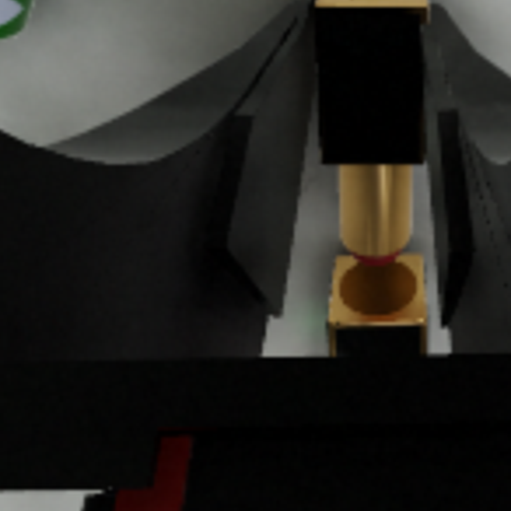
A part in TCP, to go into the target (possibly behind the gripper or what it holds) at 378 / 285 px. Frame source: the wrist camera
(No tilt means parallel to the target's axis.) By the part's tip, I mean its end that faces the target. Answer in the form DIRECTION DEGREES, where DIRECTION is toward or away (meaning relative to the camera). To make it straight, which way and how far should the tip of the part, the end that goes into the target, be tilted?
toward 2.2
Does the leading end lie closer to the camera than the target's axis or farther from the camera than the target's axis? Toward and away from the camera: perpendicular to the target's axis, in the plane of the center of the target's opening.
Farther
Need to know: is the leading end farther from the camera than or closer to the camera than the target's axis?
Farther
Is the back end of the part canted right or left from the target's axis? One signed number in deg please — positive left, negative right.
-1.3
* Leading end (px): (375, 249)
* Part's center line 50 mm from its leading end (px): (374, 64)
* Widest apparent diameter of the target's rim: 79 px
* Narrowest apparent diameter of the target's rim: 57 px
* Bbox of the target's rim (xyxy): [338, 258, 417, 316]
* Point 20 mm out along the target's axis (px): (375, 214)
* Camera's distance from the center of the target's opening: 17.7 cm
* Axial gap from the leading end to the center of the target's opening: 8 mm
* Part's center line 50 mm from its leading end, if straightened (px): (369, 60)
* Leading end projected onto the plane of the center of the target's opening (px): (376, 276)
